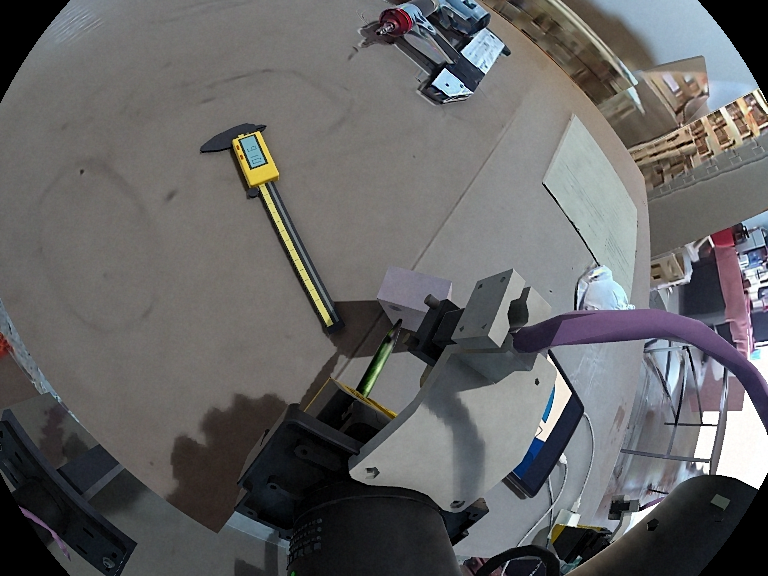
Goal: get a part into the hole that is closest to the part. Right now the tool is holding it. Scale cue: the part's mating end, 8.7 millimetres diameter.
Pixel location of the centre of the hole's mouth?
(394, 308)

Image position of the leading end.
(401, 318)

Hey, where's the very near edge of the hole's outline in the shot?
(395, 306)

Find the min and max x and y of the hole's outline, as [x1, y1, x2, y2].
[388, 305, 401, 311]

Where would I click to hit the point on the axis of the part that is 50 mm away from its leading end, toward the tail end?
(369, 378)

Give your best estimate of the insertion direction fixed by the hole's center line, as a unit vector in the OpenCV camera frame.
[0.35, -0.89, 0.30]

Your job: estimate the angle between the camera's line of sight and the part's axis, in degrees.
68°

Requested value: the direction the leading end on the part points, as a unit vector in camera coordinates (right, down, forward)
[0.45, -0.78, 0.44]

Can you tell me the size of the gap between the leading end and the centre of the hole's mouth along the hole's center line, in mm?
6 mm

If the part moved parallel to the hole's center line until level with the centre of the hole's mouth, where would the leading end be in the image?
(404, 310)

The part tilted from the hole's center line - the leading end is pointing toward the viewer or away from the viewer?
away

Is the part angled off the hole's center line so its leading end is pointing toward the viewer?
no

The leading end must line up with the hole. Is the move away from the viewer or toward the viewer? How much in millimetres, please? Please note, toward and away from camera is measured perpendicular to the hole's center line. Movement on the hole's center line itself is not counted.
Unclear from this view: probably between 8 mm toward and 5 mm away. I'd look again from closer, or from another side.

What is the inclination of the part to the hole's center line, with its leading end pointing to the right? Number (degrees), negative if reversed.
7
